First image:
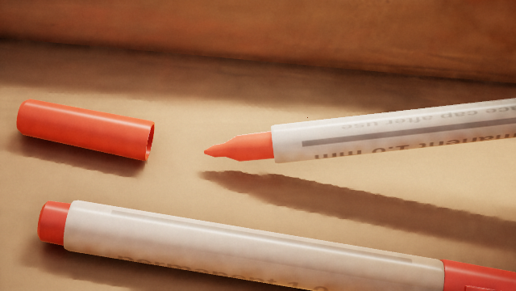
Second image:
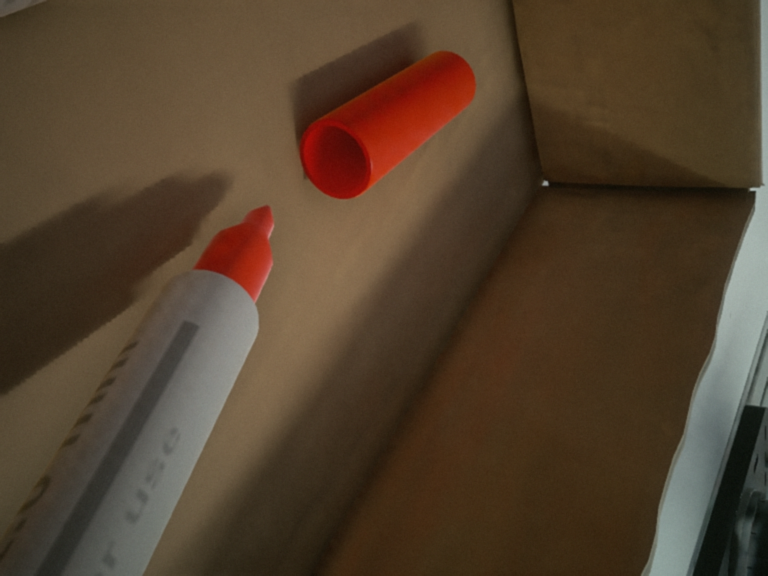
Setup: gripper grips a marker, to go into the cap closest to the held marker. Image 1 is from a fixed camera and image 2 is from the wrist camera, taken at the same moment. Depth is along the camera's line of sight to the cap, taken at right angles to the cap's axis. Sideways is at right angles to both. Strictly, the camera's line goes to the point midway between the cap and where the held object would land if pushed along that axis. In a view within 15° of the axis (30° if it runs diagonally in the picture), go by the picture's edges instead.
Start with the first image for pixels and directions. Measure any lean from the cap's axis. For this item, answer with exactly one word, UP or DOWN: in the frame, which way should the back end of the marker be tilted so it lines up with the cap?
DOWN
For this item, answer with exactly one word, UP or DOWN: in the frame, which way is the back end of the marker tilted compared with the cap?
UP
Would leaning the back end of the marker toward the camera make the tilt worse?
Yes
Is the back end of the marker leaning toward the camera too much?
Yes
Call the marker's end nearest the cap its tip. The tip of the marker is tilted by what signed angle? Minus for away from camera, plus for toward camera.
-2°
